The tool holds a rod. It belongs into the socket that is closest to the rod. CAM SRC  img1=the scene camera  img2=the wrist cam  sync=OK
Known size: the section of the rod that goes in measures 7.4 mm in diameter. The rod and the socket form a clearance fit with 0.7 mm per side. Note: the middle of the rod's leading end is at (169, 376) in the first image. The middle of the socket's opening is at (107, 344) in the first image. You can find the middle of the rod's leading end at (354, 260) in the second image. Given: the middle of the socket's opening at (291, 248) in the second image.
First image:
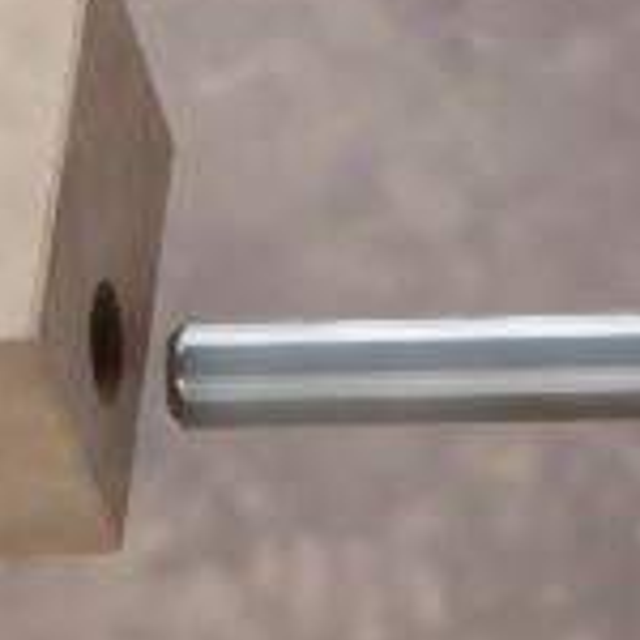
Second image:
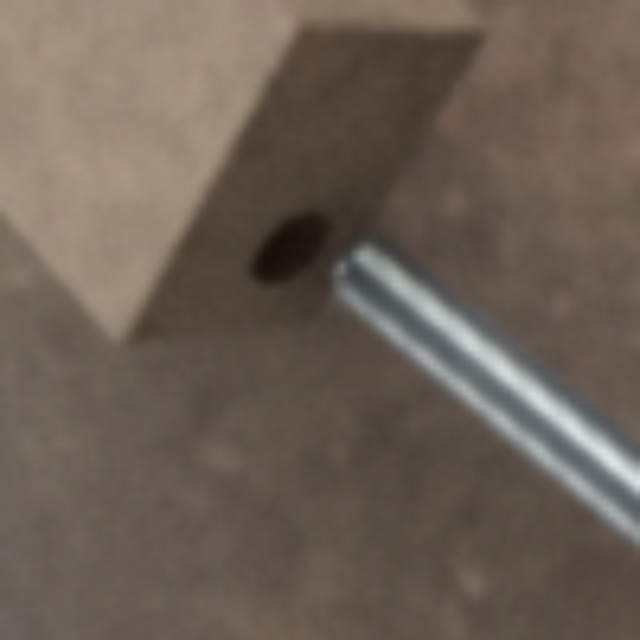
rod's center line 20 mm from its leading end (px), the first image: (467, 368)
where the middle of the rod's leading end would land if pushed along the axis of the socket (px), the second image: (333, 238)
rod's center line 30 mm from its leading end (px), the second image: (597, 459)
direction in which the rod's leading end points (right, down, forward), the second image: [-0.75, -0.61, 0.24]
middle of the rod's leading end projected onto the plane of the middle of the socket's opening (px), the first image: (125, 377)
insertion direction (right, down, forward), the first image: [-0.96, 0.04, 0.29]
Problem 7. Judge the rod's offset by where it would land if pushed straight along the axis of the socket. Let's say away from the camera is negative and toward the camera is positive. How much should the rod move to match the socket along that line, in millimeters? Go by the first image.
+4.7 mm
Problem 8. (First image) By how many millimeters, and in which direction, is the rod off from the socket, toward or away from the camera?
4.7 mm away from the camera
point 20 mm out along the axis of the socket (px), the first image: (403, 333)
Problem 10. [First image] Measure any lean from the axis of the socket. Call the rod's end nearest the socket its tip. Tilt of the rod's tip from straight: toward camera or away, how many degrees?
Toward, 8°
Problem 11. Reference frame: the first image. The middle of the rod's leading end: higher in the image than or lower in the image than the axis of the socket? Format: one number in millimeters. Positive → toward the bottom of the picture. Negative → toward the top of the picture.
2.3
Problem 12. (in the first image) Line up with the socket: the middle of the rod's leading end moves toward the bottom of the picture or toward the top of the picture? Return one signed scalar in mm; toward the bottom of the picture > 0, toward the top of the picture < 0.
-2.3
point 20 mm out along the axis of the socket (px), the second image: (429, 398)
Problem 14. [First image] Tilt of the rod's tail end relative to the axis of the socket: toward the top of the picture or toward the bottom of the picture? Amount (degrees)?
down, 1°
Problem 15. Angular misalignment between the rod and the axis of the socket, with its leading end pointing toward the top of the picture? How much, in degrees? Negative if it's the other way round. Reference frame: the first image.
1
